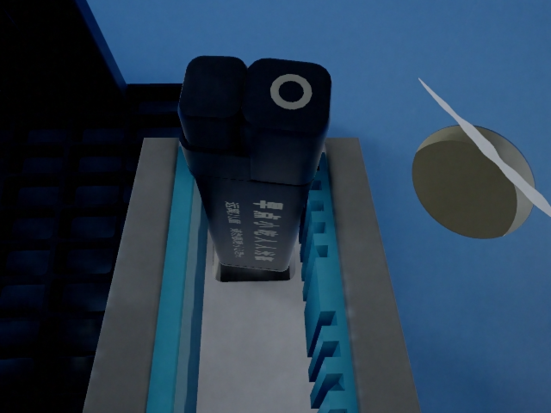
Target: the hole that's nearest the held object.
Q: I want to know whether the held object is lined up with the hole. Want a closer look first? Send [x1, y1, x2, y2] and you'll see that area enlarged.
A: [170, 120, 340, 290]
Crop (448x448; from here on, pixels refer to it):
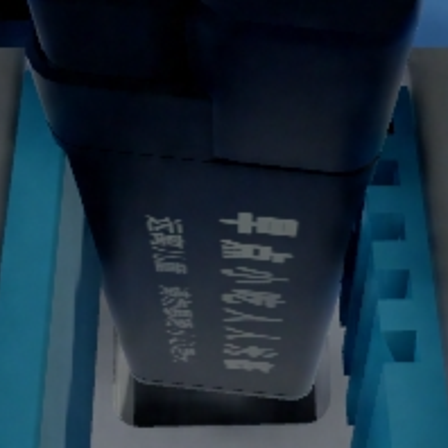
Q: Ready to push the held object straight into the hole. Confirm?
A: Not yet. Turn the held object 7.4° anticlockwise, as seen from its upper end. Then guide it straight in.
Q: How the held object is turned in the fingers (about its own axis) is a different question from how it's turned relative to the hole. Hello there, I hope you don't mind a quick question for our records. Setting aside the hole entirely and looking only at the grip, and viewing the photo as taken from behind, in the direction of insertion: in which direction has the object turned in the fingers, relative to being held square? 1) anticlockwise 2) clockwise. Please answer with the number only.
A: 2
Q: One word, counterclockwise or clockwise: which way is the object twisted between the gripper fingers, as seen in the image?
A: clockwise
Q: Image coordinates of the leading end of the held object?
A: (224, 344)
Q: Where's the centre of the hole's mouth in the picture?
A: (221, 358)
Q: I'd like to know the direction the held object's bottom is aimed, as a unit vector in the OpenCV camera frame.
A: [-0.04, 0.35, 0.94]
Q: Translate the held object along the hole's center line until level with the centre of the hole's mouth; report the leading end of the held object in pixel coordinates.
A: (225, 357)
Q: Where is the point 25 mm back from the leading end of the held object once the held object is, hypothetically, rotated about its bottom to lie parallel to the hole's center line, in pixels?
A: (220, 275)
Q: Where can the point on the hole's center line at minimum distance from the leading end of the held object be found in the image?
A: (220, 345)
